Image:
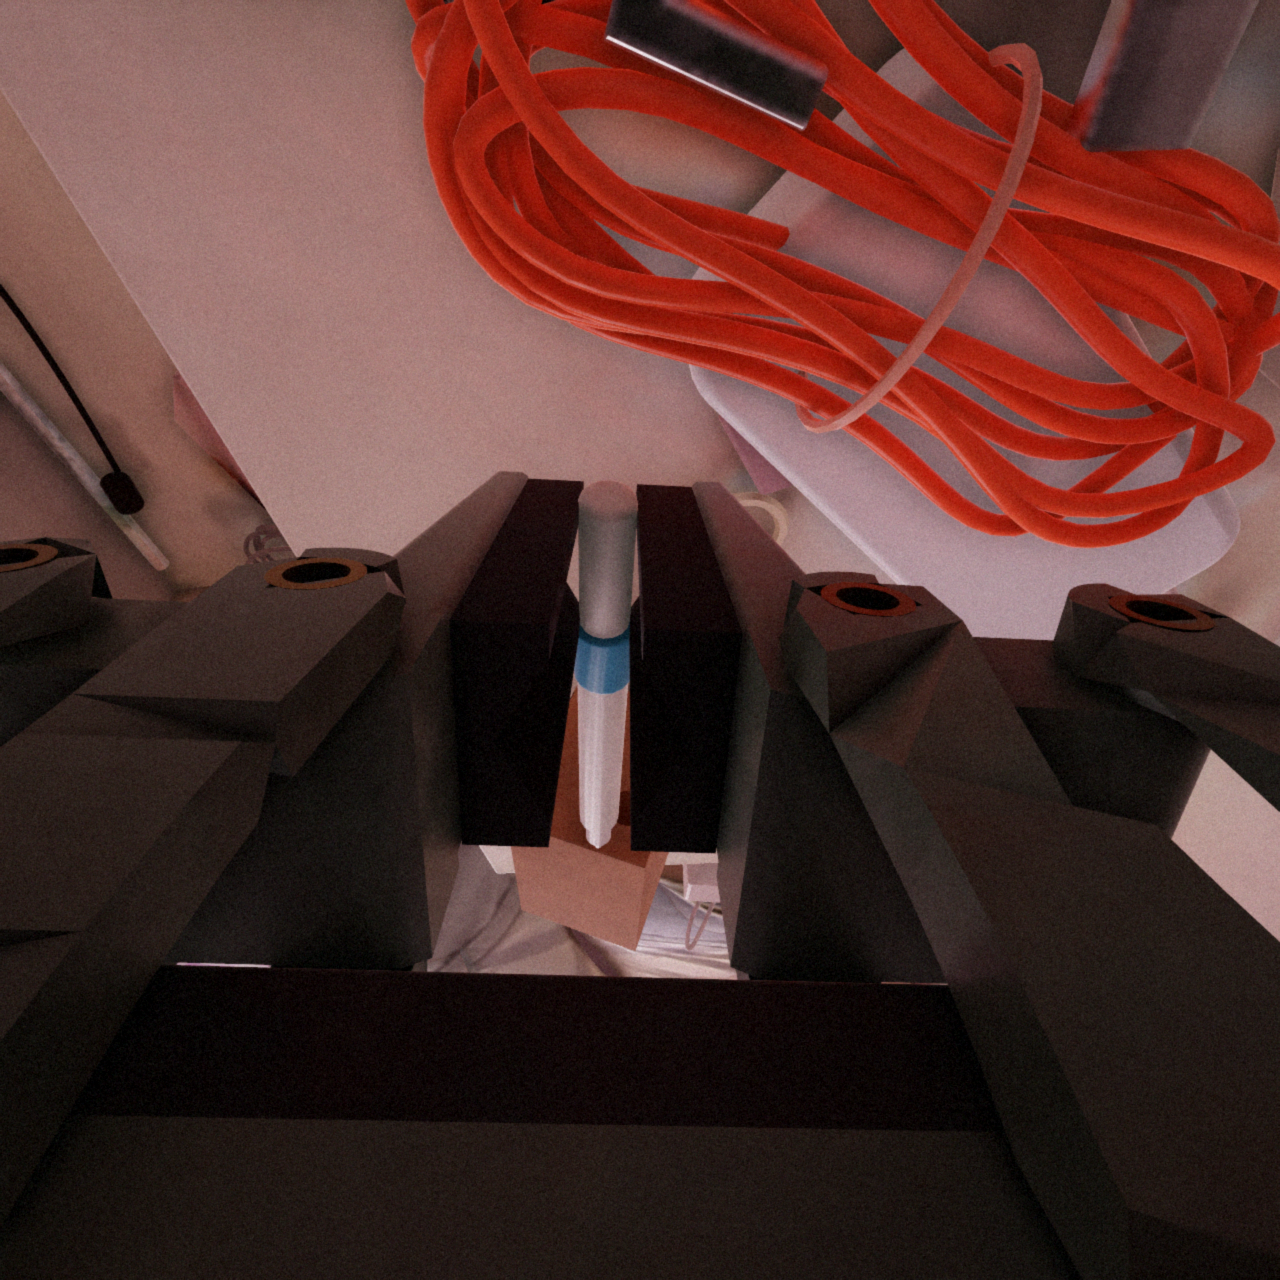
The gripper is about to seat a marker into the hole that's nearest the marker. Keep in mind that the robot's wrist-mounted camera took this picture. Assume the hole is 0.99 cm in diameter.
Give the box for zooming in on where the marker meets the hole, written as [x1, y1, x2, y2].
[470, 750, 710, 990]
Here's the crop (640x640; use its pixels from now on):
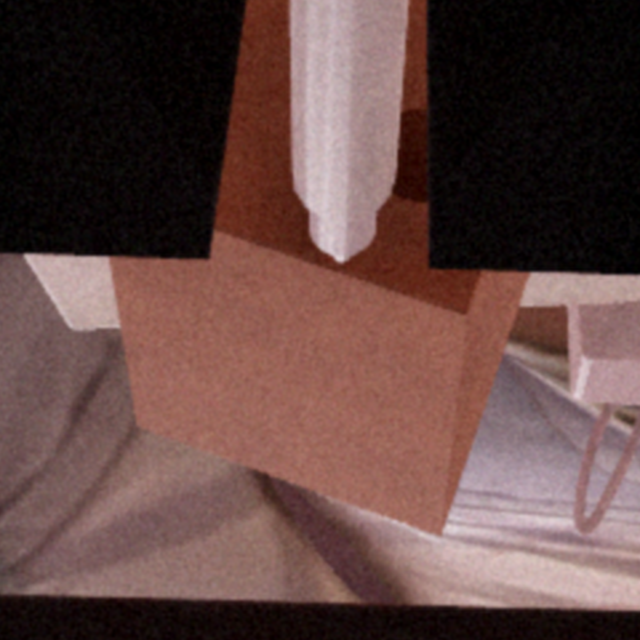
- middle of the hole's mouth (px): [423, 154]
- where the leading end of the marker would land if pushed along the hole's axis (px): [341, 288]
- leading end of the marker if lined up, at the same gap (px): [425, 120]

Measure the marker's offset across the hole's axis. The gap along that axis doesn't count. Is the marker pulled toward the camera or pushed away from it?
pulled

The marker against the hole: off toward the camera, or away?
toward the camera
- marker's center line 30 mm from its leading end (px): [346, 88]

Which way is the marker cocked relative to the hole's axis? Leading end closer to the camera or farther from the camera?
farther

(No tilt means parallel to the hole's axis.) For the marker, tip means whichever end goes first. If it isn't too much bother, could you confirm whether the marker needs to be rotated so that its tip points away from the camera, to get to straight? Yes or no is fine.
No
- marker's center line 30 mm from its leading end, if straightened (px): [344, 66]

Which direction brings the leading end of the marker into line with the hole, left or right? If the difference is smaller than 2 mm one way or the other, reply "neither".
right
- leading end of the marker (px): [341, 256]
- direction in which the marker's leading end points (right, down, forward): [-0.06, 0.63, 0.77]
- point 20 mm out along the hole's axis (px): [431, 35]
